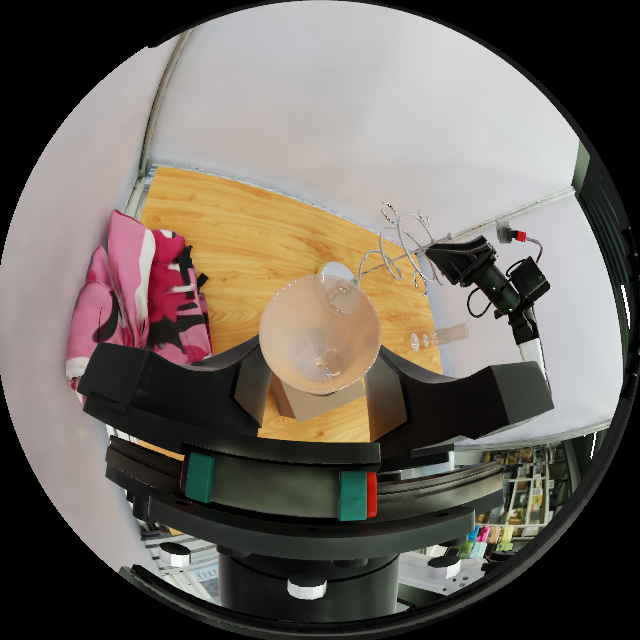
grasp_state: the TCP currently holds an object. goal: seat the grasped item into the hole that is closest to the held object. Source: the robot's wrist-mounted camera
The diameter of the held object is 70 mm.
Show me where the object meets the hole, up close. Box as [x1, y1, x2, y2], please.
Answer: [270, 320, 380, 430]
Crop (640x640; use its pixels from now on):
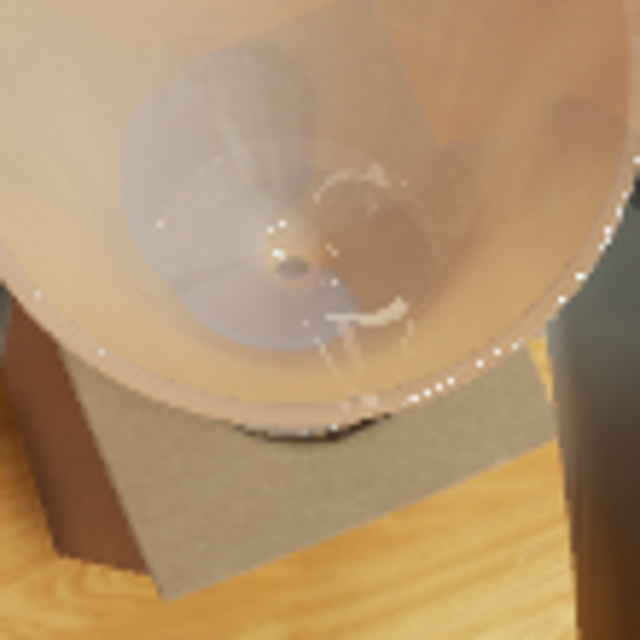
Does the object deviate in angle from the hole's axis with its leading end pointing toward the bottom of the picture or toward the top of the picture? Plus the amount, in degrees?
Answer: 0 degrees
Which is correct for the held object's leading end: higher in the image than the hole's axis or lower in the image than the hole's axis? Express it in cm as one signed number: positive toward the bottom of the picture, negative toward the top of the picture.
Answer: -0.31
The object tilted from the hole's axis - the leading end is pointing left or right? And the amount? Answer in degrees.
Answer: 0 degrees
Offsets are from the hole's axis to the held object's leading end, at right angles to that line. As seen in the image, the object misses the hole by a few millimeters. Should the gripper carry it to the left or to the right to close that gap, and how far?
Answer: To the right, 2.2 mm
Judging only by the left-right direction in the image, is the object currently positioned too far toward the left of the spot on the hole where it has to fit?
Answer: Yes
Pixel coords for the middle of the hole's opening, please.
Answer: [301, 304]
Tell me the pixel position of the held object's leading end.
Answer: [293, 284]
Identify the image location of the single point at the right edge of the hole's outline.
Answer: [443, 303]
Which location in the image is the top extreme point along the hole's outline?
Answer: [301, 165]
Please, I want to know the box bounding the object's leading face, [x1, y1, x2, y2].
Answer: [143, 137, 443, 433]
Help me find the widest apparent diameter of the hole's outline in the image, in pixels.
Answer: 284 px
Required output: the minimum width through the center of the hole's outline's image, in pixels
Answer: 278 px
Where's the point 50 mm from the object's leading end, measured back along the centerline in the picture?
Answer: [292, 263]
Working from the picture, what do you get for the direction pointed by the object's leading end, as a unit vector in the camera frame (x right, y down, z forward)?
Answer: [0.00, 0.30, 0.96]
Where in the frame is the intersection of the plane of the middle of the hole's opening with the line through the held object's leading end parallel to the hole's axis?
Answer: [292, 292]
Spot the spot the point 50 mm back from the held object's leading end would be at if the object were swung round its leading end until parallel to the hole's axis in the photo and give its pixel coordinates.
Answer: [294, 264]
